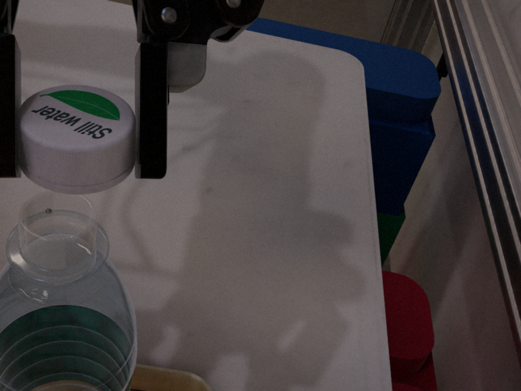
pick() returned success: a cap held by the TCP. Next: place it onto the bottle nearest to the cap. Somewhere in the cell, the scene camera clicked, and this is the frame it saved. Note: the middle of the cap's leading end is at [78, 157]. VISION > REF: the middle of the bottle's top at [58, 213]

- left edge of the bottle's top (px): [17, 213]
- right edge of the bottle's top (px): [97, 213]
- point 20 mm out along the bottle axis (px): [57, 168]
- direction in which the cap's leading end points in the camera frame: [-0.17, 0.74, 0.65]
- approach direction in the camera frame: [-0.19, 0.72, 0.66]
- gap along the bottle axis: 34 mm
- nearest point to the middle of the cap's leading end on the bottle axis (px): [56, 133]
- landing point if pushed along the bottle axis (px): [77, 237]

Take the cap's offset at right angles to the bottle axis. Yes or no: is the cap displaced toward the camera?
Yes

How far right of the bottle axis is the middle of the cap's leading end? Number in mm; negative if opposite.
6

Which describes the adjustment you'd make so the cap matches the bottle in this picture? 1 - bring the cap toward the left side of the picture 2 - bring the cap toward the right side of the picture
1

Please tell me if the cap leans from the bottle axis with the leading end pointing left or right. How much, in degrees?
right, 0.8°

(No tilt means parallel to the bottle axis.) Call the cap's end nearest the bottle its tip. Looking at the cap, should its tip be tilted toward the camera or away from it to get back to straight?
away

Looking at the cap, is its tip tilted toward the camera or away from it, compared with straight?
toward
